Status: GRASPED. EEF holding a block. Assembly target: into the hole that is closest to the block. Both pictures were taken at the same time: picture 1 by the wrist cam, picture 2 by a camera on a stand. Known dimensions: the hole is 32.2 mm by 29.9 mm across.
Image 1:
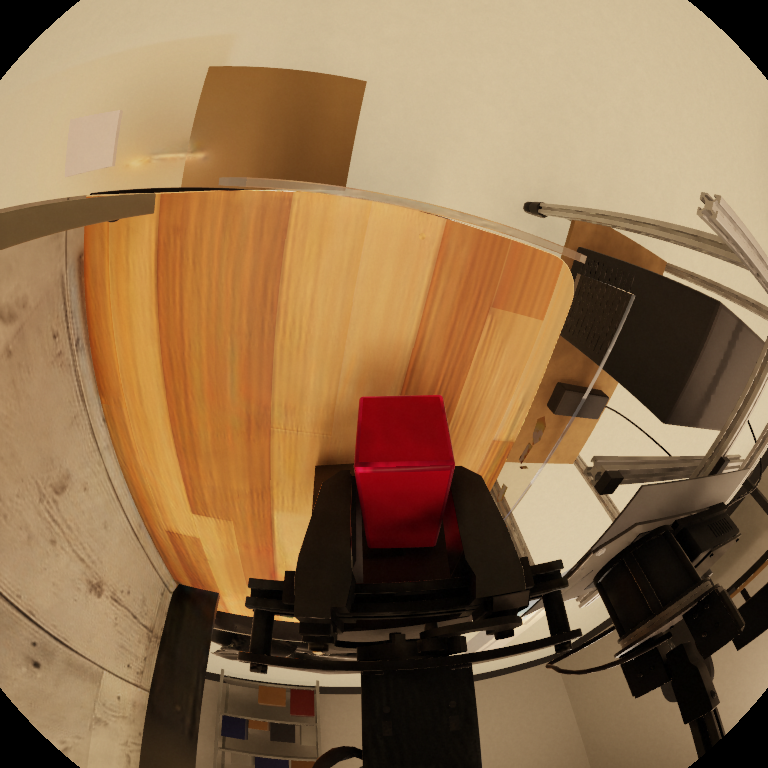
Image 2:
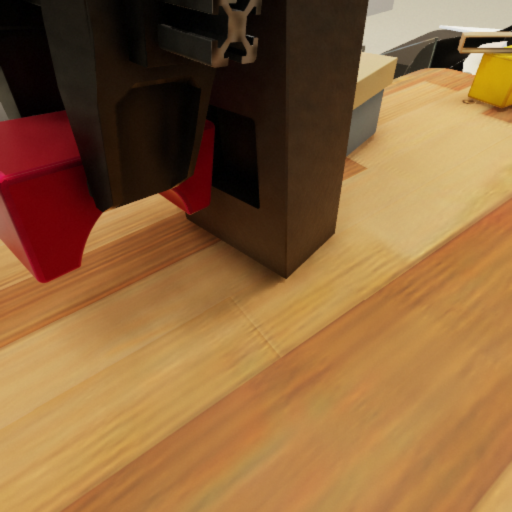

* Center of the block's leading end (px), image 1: [401, 517]
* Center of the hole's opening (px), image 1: [368, 528]
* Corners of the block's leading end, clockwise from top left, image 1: [369, 489], [430, 487], [436, 547], [367, 549]
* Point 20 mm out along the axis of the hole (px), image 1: [366, 501]
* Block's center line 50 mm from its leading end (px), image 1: [402, 448]
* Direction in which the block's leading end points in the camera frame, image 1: [0.03, 0.76, 0.65]
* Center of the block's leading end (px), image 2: [186, 151]
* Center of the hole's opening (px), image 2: [224, 155]
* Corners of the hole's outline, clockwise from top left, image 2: [187, 96], [254, 119], [260, 210], [203, 181]
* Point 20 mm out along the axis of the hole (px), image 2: [178, 181]
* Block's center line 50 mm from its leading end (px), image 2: [38, 198]
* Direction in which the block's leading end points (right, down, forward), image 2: [0.65, -0.44, 0.63]
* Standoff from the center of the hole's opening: 0.0051 m
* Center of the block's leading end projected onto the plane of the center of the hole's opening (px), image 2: [196, 145]
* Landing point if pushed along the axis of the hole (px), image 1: [400, 524]
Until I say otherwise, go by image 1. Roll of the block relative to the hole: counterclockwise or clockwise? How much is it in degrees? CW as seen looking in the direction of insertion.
Clockwise, 6 deg
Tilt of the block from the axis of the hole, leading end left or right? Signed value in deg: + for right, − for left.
1
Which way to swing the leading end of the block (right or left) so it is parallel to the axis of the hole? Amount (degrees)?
Left, 1 deg
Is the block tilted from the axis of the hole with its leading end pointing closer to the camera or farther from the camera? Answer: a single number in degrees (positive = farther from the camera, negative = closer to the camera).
10
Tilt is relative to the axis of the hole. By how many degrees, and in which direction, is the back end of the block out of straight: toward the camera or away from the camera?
10°, toward the camera
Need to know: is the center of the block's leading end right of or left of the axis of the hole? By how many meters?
Right, 0.0146 m
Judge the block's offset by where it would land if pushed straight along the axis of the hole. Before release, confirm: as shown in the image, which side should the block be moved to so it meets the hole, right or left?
Left
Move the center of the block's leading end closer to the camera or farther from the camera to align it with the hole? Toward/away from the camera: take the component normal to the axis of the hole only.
Closer
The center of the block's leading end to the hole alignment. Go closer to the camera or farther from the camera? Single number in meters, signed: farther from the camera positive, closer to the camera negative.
-0.0022
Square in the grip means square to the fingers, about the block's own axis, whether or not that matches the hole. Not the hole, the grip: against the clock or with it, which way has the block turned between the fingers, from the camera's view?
with
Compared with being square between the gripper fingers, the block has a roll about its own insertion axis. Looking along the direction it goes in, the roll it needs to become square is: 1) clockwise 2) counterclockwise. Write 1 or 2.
2
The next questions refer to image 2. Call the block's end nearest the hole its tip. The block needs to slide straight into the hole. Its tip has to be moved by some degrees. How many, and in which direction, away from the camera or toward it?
7 degrees, toward the camera.
